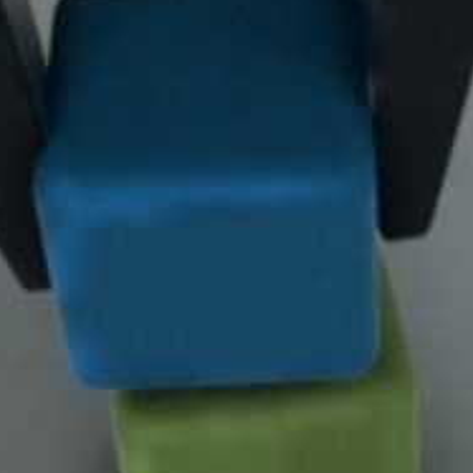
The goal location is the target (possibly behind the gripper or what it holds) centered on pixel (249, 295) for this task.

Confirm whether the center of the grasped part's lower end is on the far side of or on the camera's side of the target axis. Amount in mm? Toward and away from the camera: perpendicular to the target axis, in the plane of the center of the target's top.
Far side, 1 mm

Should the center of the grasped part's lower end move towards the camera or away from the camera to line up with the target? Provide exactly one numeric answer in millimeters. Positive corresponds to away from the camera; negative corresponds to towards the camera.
-1

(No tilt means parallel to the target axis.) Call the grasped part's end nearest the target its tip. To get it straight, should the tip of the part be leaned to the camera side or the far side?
Lean it 4.9° to the camera side.

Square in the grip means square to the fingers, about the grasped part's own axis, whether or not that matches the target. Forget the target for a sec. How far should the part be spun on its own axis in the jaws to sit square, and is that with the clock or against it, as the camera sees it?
7.4 degrees against the clock

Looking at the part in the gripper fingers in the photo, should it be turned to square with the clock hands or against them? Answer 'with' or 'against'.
against

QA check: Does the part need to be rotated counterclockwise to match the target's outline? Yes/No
Yes

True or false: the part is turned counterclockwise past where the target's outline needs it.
False

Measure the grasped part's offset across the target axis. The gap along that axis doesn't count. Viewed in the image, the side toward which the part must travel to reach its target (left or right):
Right

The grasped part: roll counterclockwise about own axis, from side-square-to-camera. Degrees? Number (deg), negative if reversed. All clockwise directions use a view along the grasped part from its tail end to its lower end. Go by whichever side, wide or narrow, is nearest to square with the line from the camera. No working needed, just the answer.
-5.1
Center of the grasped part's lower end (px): [227, 283]
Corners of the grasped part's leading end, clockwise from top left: [92, 189], [364, 176], [376, 386], [74, 402]
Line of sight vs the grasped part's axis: 41.4°
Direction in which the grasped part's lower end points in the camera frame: [-0.02, 0.71, 0.70]
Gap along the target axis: 1 mm
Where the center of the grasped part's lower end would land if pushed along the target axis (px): [228, 293]
